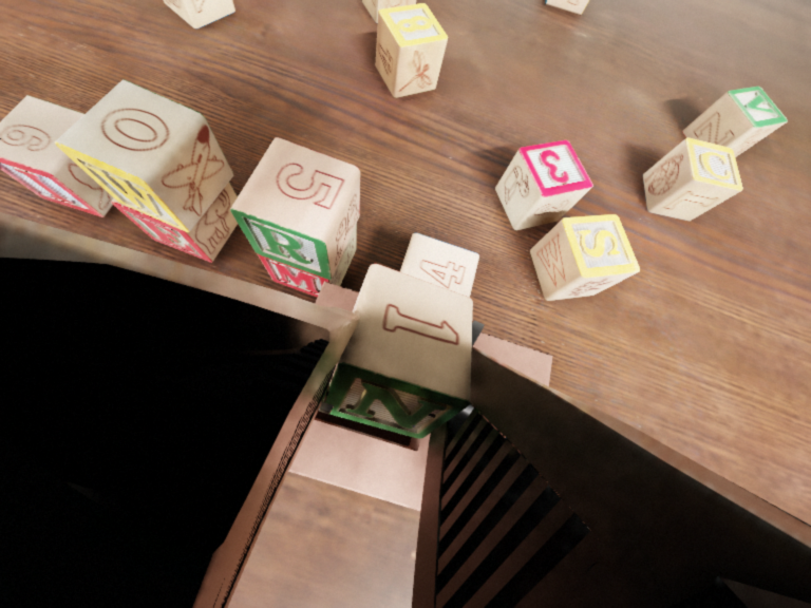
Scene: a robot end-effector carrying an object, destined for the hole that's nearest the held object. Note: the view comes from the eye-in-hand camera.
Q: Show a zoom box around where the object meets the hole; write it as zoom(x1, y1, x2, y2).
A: zoom(280, 220, 510, 450)
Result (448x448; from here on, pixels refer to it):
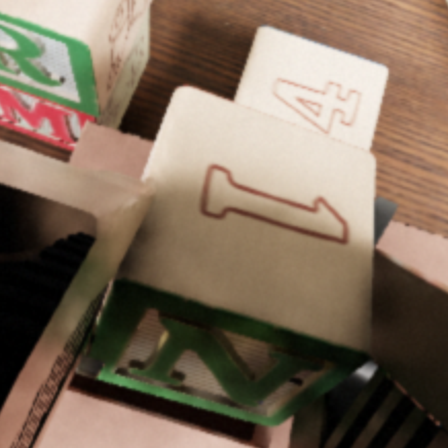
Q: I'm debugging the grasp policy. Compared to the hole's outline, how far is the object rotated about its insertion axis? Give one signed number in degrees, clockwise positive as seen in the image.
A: -3°
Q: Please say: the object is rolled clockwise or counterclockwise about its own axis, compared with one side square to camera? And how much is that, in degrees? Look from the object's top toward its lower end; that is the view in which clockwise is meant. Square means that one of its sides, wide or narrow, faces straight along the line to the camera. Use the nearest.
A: counterclockwise, 20 degrees
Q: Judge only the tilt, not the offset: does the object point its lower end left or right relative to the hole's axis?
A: left
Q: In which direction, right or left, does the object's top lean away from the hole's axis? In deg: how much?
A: right, 12 degrees
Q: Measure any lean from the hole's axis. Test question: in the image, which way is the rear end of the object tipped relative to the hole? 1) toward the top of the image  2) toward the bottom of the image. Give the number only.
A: 1
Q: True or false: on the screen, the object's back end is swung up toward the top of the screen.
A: True
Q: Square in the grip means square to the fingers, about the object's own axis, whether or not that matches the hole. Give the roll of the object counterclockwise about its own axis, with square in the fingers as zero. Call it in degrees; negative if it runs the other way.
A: 3
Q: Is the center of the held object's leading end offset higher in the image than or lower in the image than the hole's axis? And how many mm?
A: lower, 0.6 mm
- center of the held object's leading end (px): (199, 306)
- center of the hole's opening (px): (196, 308)
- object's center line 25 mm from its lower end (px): (255, 225)
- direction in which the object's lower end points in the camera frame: [-0.33, 0.57, 0.75]
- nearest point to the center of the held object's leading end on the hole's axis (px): (200, 302)
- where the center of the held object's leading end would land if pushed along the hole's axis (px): (195, 312)
